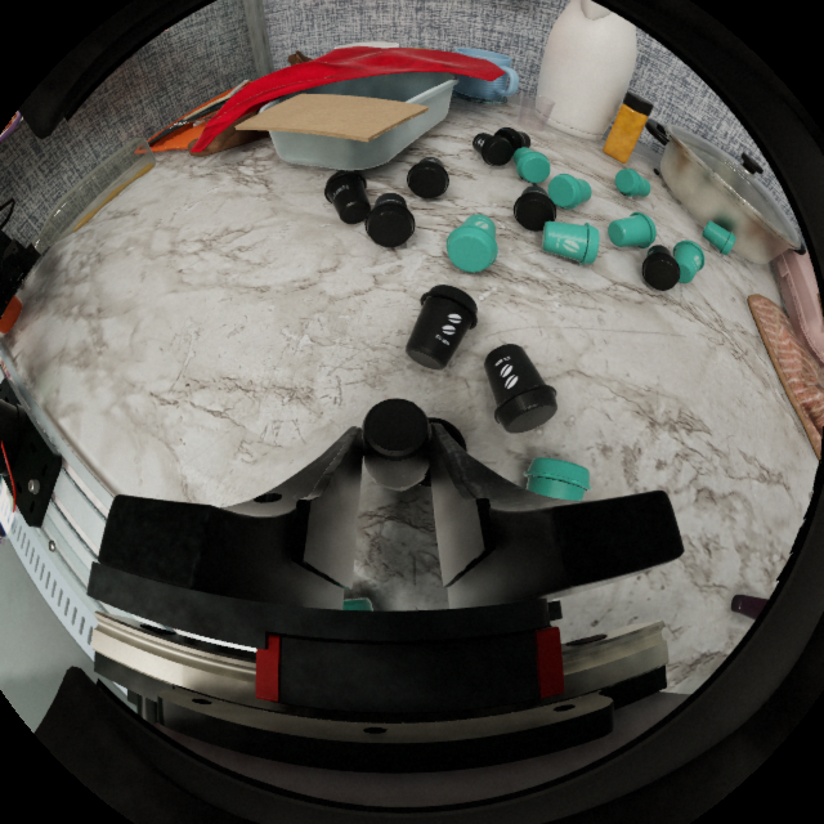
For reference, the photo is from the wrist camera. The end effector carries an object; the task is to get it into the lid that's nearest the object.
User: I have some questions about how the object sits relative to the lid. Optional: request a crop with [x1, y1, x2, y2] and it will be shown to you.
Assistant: [300, 300, 510, 510]
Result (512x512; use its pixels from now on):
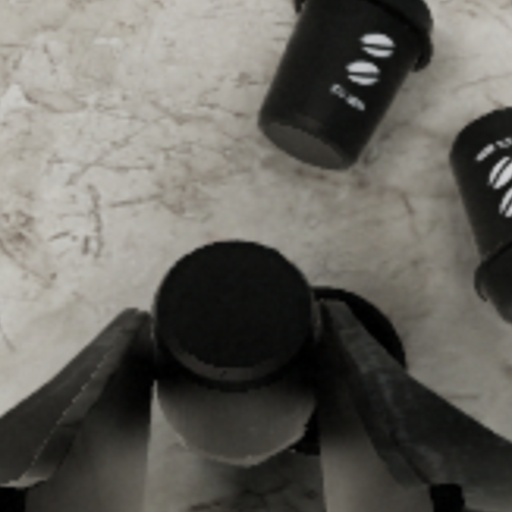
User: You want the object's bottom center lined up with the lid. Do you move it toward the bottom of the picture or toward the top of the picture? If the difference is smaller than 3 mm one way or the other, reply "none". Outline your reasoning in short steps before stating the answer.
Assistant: Bottom at [238, 391], lid at [321, 367]
Gap along the axis ≈ 8.1 mm
Pushed straight in, it lands at [238, 400]
Its miss has a component of 32.6 px toward the bottom of the picture
Scale that way ≈ 4.7 px/mm
Offset = 32.6 / 4.7 = 6.9 mm
Answer: up
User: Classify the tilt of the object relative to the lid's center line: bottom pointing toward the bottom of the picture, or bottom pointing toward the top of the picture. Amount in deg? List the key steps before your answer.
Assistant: Bottom at [238, 391]
30 mm back along its center line: [235, 333]
If it were straight, that would be at [235, 351]
The difference has a component of 18.1 px toward the top of the picture
At about 5.93 px/mm, that's 18.1 / 5.93 = 3.1 mm
Its top leans asin(3.1 / 30) = 6° that way, so its bottom points toward the bottom of the picture
Answer: down, 6°
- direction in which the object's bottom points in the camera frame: [-0.02, 0.44, 0.90]
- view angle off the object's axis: 18°
